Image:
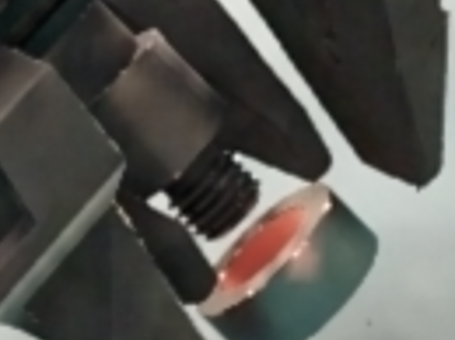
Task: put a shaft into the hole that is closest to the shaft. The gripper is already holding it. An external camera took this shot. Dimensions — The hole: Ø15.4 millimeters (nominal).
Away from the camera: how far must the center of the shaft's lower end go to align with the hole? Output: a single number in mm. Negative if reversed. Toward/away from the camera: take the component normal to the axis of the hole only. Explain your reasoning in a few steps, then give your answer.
Lower end at (238, 215), hole at (262, 248)
Gap along the axis ≈ 4.3 mm
Pushed straight in, it lands at (259, 237)
Its miss has a component of 9.7 px further from the camera
Scale that way ≈ 2.06 px/mm
Offset = 9.7 / 2.06 = 4.7 mm
Answer: -4.7
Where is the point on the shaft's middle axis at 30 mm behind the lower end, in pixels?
(85, 62)
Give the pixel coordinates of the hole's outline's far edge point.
(251, 237)
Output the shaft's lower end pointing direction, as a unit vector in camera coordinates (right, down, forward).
[0.68, 0.69, 0.25]
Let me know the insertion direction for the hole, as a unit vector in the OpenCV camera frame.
[0.67, 0.69, 0.29]
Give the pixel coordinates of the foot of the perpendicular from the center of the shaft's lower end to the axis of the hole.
(240, 226)
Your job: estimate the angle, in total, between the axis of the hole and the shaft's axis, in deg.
2°
